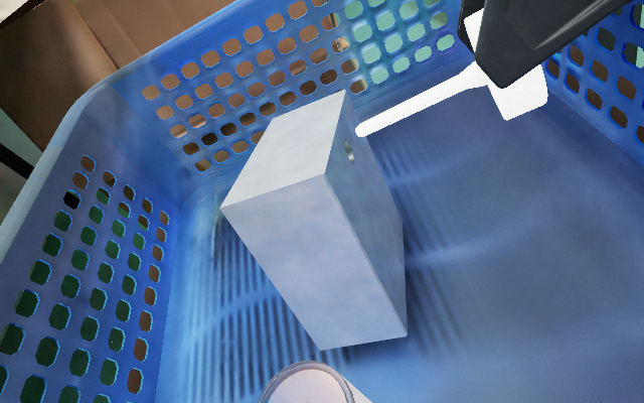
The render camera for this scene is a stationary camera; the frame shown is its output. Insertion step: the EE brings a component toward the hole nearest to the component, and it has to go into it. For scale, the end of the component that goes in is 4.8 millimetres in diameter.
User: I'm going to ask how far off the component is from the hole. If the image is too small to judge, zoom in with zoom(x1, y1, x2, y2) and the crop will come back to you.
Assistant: zoom(310, 90, 440, 220)
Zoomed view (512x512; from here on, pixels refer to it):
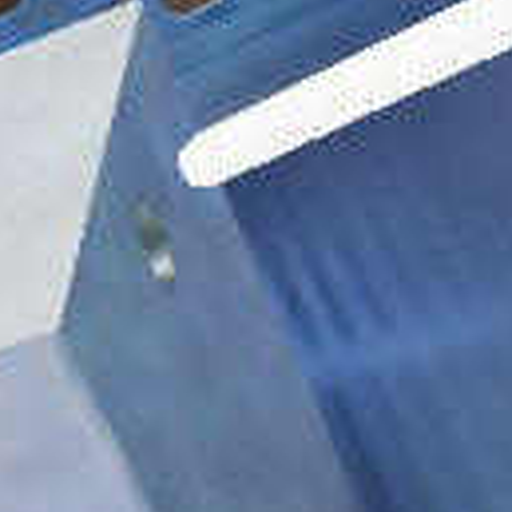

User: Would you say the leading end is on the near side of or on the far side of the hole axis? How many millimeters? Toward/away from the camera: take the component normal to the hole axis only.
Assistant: near side, 0.2 mm

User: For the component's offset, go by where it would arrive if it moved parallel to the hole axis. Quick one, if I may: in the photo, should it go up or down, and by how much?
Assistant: Down, 5.6 mm

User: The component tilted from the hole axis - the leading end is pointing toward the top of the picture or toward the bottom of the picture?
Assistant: down

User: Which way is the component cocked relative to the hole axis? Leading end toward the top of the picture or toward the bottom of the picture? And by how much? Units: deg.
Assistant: down, 5.7°
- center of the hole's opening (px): (155, 246)
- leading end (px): (187, 169)
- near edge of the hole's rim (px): (145, 250)
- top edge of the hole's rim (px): (141, 203)
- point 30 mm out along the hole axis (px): (480, 134)
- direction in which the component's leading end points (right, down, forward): [-0.84, 0.36, 0.40]
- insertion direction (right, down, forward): [-0.90, 0.28, 0.34]
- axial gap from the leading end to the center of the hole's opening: 5.1 mm
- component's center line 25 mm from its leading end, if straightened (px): (461, 70)
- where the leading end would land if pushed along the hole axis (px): (135, 187)
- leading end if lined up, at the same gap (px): (207, 228)
